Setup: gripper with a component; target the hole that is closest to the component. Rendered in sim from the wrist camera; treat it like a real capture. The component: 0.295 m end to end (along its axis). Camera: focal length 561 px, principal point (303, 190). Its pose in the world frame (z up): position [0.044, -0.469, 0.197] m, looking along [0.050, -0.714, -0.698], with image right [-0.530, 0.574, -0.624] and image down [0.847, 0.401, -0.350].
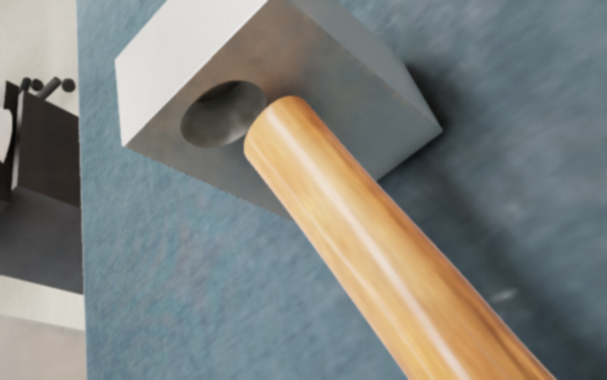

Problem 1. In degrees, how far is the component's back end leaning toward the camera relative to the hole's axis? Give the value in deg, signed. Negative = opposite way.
6

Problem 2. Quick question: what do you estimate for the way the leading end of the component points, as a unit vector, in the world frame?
[-0.22, -0.97, 0.05]

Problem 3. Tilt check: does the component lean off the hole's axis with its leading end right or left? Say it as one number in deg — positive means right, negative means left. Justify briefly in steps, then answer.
Leading end at (274, 128)
50 mm back along its center line: (350, 217)
If it were straight, that would be at (312, 244)
The difference has a component of 43.4 px right
At about 3.4 px/mm, that's 43.4 / 3.4 = 12.8 mm
Its back end leans asin(12.8 / 50) = 15° that way, so its leading end points left
Final answer: -15

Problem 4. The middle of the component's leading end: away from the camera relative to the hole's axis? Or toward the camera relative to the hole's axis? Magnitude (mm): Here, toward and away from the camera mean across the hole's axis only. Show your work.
Leading end at (274, 128), hole at (223, 116)
Gap along the axis ≈ 10.0 mm
Pushed straight in, it lands at (268, 108)
Its miss has a component of 4.9 px away from the camera
Scale that way ≈ 2.06 px/mm
Offset = 4.9 / 2.06 = 2.4 mm
Final answer: 2.4 mm away

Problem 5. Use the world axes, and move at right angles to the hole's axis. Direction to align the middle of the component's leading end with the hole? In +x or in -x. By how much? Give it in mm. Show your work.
Move right ≈ -16.0 mm, along [-0.74, 0.40, -0.55]
Move away from the camera ≈ -2.4 mm, along [0.48, -0.26, -0.84]
x: -16.0 × -0.74 + -2.4 × 0.48 = 10.7 mm
Final answer: 10.7 mm +x
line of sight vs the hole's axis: 43°
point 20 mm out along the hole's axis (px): (233, 156)
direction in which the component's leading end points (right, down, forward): [-0.48, -0.59, 0.65]
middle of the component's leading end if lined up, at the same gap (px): (228, 135)
